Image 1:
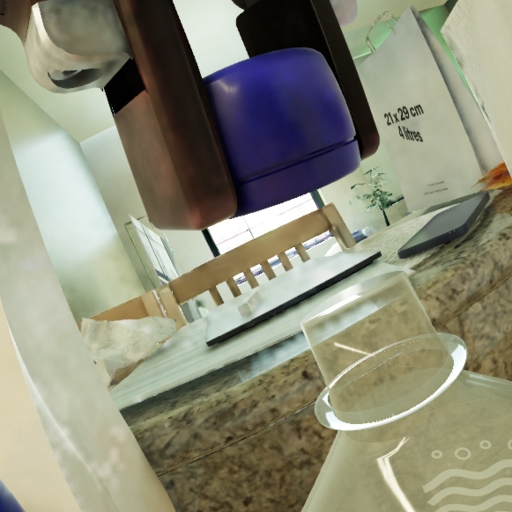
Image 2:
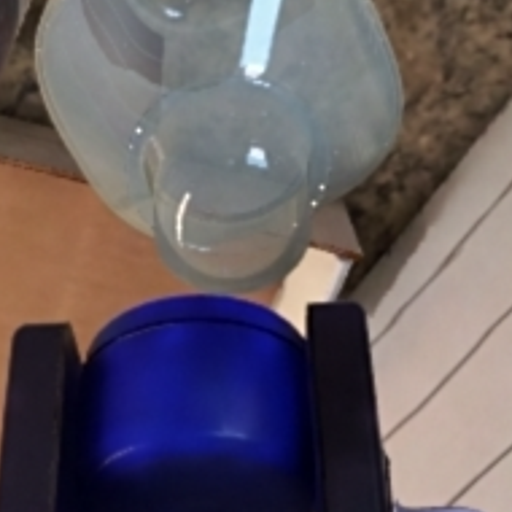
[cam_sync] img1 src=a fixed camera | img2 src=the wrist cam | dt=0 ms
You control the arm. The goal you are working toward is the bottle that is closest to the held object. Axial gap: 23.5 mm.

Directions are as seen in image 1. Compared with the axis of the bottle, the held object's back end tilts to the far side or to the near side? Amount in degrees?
11° to the near side

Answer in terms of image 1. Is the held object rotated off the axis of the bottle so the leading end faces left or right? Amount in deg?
7° left

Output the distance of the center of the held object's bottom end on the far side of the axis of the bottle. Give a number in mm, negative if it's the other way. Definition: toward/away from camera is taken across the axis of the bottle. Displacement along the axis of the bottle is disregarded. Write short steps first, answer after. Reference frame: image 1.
Image 1: leading end at (286, 191), bottle at (351, 298)
Image 2: leading end at (198, 361), bottle at (233, 233)
Let g be the gap along the axis, d the offset away from image 1's camera, and s the offset to the right in image 1
s ≈ -2.1 mm
In image 1 it looks 21.7 mm out along the axis: 0.98 g + 0.21 d = 21.7
In image 2 it looks 16.2 mm out along the axis: 0.56 g - 0.66 d + 0.51 s = 16.2
Solving: g = 23.5 mm, d = -6.2 mm
Answer: -6.2

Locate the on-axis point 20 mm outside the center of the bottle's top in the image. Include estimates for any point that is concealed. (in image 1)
(306, 205)

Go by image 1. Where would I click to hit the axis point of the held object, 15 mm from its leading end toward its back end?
(255, 112)

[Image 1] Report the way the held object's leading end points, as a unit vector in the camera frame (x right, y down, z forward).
[0.36, 0.92, 0.15]

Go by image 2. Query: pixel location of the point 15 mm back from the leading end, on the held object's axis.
(199, 461)

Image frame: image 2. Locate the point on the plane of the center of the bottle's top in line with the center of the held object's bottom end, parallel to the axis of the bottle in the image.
(196, 257)

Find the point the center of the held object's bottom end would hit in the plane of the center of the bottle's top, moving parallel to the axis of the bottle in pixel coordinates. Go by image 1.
(344, 309)
